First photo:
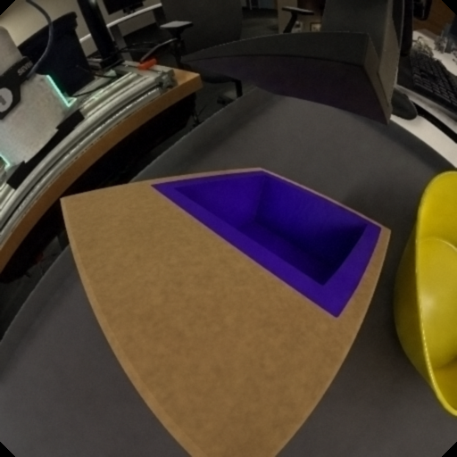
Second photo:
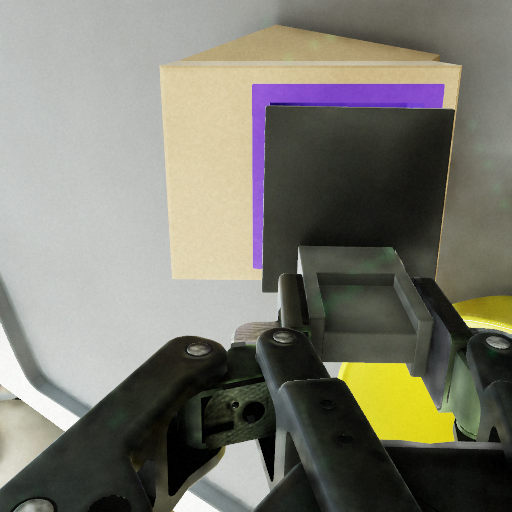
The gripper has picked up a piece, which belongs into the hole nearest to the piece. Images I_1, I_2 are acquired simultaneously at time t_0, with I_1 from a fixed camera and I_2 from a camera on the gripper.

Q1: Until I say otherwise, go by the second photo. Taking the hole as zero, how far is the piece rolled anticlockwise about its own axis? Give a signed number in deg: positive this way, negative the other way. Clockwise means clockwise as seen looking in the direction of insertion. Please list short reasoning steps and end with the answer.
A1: Across its leading end, its midline runs from (263, 199) to (439, 202)
Matched to the hole, that would run from (263, 201) to (439, 201)
So it's rolled about 1° clockwise
Final answer: -1

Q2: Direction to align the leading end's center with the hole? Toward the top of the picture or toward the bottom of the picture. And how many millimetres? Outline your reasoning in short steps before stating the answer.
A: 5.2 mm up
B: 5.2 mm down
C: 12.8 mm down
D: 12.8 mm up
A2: Leading end at (351, 201), hole at (342, 182)
Gap along the axis ≈ 46.5 mm
Pushed straight in, it lands at (337, 170)
Its miss has a component of 12.7 px toward the top of the picture
Scale that way ≈ 2.42 px/mm
Offset = 12.7 / 2.42 = 5.2 mm
Final answer: B

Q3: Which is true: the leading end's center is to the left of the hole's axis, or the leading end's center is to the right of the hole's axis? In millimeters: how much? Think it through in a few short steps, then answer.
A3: Leading end at (351, 201), hole at (342, 182)
Gap along the axis ≈ 46.5 mm
Pushed straight in, it lands at (337, 170)
Its miss has a component of 6.0 px to the left
Scale that way ≈ 2.46 px/mm
Offset = 6.0 / 2.46 = 2.4 mm
Final answer: Left, 2.4 mm

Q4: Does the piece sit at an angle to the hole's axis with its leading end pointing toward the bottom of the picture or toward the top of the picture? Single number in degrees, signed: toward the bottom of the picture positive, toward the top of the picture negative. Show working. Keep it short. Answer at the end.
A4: Leading end at (351, 201)
50 mm back along its center line: (380, 260)
If it were straight, that would be at (376, 255)
The difference has a component of 5.6 px toward the bottom of the picture
At about 3.76 px/mm, that's 5.6 / 3.76 = 1.5 mm
Its tail end leans asin(1.5 / 50) = 2° that way, so its leading end points toward the top of the picture
Final answer: -2
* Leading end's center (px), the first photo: (296, 85)
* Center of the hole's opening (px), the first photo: (283, 206)
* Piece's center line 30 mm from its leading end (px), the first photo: (312, 18)
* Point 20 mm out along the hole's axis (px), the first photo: (296, 158)
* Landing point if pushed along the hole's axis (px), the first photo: (269, 202)
